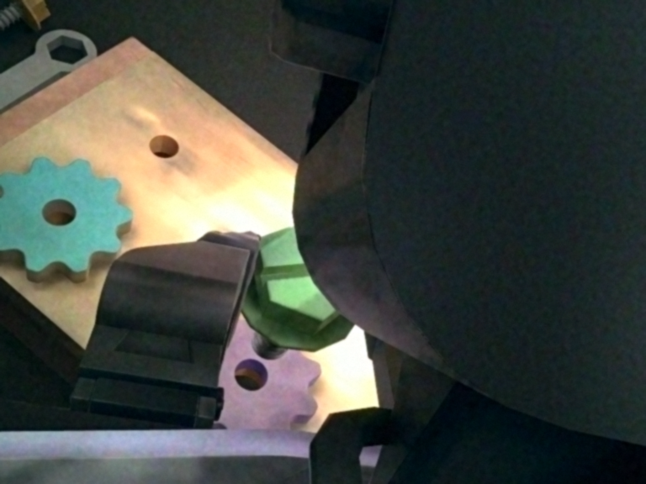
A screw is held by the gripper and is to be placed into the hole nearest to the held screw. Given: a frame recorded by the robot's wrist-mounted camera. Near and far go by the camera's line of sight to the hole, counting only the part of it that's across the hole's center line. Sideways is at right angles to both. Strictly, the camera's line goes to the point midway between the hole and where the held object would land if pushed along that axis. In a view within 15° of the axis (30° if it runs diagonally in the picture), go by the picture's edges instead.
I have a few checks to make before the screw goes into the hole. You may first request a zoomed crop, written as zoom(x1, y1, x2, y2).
zoom(150, 270, 340, 460)
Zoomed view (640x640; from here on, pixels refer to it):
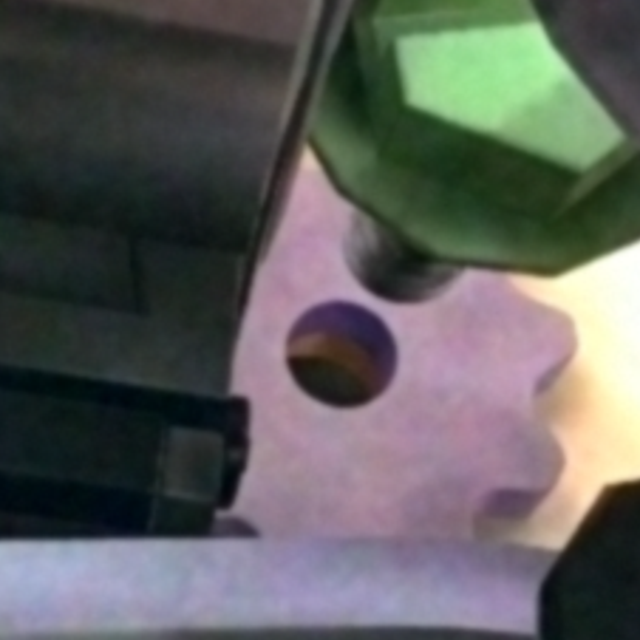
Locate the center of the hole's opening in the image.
(341, 353)
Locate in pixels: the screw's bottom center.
(396, 248)
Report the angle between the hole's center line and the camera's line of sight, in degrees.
25
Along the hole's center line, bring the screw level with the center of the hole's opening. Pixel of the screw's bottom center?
(325, 386)
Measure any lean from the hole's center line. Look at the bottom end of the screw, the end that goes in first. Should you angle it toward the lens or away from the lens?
toward
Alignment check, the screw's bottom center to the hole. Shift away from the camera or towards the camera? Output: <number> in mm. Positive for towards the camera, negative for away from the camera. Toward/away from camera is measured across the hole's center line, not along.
-4.2
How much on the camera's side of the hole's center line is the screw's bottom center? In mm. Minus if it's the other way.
4.2
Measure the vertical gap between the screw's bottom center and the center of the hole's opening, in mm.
34.8
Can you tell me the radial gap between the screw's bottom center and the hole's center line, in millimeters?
4.2
